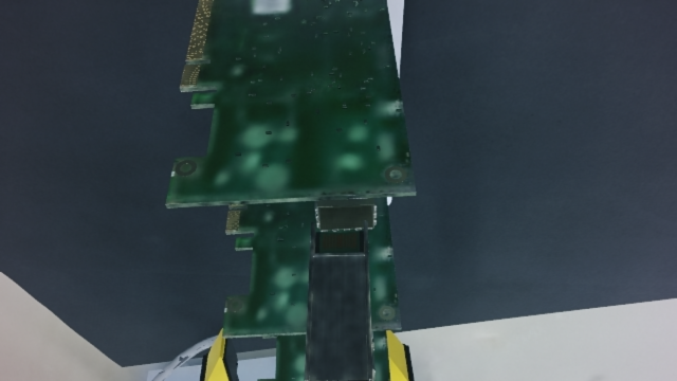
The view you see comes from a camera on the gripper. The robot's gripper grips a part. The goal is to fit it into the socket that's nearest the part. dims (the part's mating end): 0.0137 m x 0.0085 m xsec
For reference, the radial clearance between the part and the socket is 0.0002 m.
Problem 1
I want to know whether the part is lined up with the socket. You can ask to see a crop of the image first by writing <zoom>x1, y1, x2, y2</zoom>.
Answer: <zoom>270, 121, 530, 381</zoom>
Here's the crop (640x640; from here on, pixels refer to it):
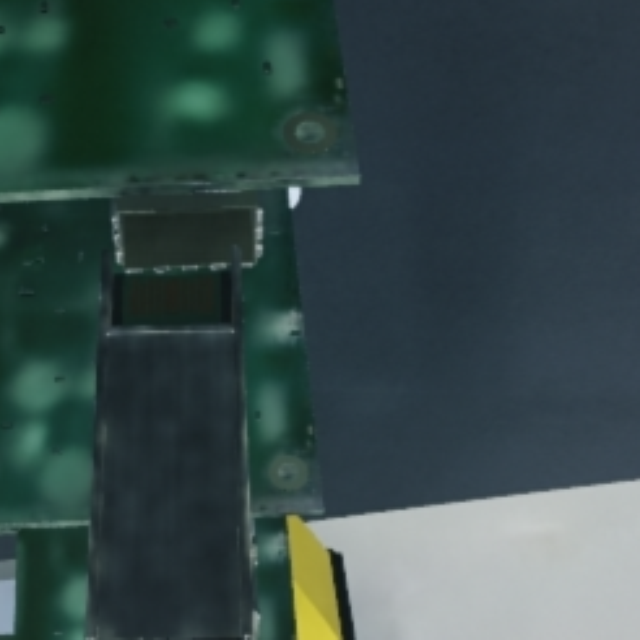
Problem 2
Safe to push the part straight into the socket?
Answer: No. Swing the part's rear end 2.0° right, pivoting on its leading end. Move the part 1.7 mm right and 4.5 mm away from the camera. Then guide it straight in.
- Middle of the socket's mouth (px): (188, 238)
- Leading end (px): (172, 266)
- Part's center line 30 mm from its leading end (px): (171, 549)
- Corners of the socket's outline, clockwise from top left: (118, 213), (255, 206), (255, 262), (124, 269)
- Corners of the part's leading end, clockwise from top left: (100, 242), (241, 238), (242, 289), (107, 293)
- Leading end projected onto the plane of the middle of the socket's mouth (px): (170, 212)
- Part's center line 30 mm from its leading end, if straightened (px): (184, 551)
